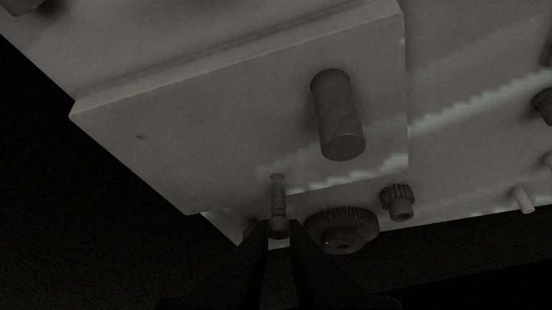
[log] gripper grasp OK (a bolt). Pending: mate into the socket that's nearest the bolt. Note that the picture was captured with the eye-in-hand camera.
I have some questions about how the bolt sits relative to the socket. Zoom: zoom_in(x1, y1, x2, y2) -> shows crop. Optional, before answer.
zoom_in(240, 140, 340, 240)
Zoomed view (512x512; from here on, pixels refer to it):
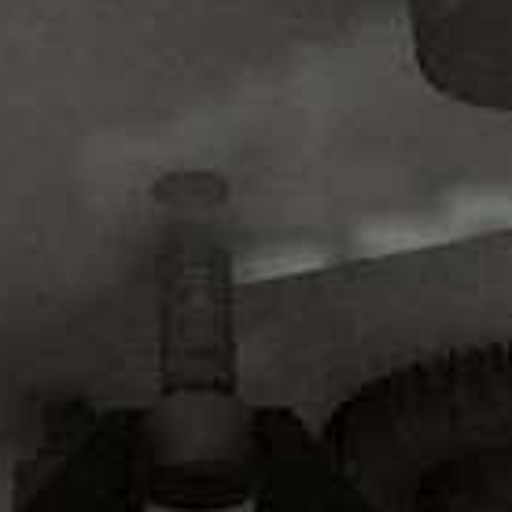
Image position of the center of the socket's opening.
(190, 192)
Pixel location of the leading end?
(195, 259)
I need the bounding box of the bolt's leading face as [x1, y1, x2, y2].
[159, 239, 231, 278]
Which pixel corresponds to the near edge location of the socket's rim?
(189, 170)
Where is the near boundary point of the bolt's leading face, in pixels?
(194, 239)
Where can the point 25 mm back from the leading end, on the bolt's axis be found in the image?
(198, 459)
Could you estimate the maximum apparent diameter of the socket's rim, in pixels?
77 px
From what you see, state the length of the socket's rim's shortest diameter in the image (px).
44 px
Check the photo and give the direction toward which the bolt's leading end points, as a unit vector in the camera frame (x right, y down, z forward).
[-0.01, -0.77, 0.63]
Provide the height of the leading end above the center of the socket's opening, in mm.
7.1 mm
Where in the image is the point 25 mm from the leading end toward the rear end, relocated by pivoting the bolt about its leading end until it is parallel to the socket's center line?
(203, 461)
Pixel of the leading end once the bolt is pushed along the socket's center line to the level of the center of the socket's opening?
(193, 208)
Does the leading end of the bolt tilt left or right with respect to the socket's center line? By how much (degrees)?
Right, 1°
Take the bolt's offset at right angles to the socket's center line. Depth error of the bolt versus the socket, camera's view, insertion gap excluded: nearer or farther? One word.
farther
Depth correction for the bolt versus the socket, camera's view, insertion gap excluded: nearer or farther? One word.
nearer
